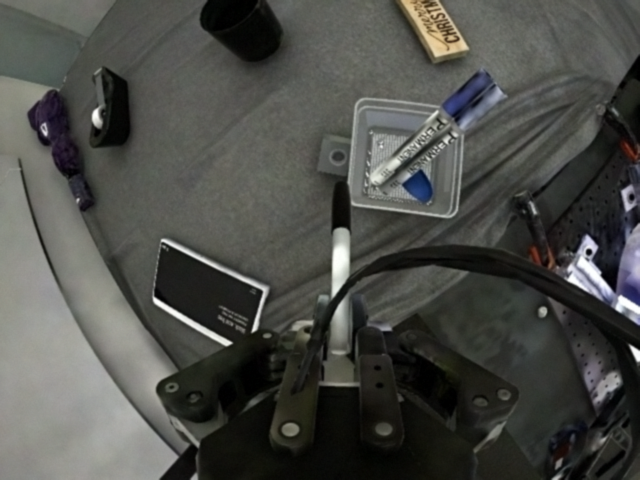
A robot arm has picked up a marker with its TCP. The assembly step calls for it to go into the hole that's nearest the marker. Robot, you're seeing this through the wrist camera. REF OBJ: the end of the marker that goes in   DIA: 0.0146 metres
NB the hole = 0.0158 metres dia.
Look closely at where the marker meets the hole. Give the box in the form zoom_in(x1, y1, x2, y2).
zoom_in(280, 120, 400, 240)
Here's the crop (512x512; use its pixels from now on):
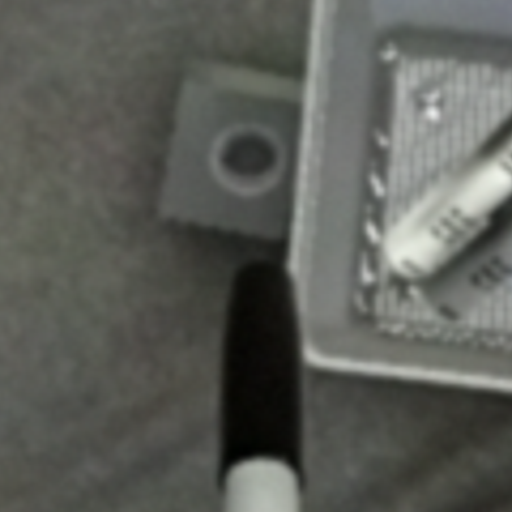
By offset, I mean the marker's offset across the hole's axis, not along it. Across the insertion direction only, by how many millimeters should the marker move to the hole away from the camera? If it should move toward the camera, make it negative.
-2.3 mm
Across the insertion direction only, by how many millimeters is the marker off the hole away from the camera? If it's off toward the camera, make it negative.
+2.3 mm
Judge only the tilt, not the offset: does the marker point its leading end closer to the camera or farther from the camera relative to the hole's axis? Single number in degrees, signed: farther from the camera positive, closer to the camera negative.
-18
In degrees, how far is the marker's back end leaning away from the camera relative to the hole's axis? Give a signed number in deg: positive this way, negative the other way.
+18
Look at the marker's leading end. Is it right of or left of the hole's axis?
right
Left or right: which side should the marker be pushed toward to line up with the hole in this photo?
left
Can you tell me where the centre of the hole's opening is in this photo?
(248, 159)
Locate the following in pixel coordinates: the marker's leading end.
(262, 282)
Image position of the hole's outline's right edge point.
(279, 159)
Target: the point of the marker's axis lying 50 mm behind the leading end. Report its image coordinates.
(261, 474)
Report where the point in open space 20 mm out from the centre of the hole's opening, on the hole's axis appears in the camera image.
(248, 181)
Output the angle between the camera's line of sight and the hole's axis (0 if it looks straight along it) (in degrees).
16°
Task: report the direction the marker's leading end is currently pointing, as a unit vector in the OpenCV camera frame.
[0.06, -0.77, 0.64]
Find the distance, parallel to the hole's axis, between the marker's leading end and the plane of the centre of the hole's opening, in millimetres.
Hard to tell at this size: probably 54 to 86 mm. A closer look would help.
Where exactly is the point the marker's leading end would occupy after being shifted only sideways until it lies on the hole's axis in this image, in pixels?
(247, 271)
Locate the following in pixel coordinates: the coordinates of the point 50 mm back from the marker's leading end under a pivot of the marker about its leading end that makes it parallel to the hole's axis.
(264, 398)
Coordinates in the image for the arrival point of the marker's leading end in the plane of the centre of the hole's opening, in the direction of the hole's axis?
(259, 168)
